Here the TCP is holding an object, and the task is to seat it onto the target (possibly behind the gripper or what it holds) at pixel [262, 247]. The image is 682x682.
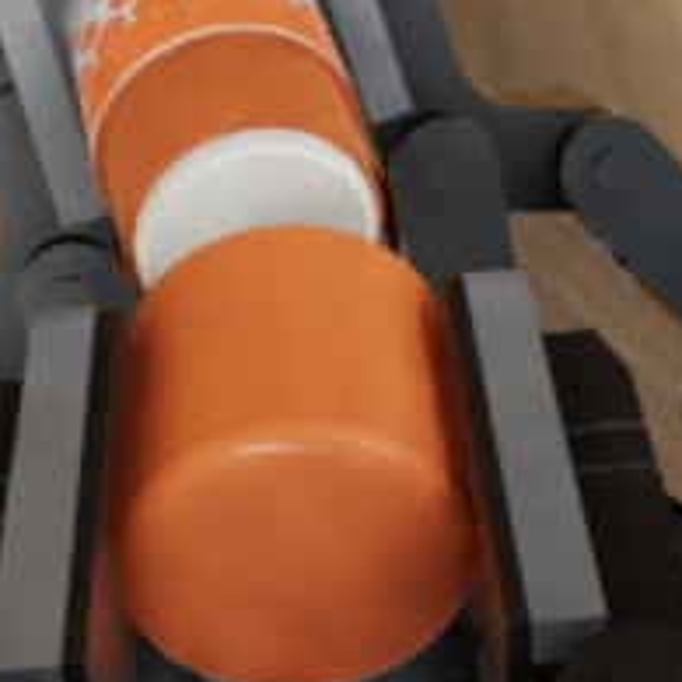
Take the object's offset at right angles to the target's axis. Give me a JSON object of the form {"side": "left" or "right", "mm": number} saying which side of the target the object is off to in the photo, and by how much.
{"side": "left", "mm": 1}

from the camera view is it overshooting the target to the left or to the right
to the left

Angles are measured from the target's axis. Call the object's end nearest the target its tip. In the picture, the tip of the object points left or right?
right

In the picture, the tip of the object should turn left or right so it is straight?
left

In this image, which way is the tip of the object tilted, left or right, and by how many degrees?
Right, 10 degrees
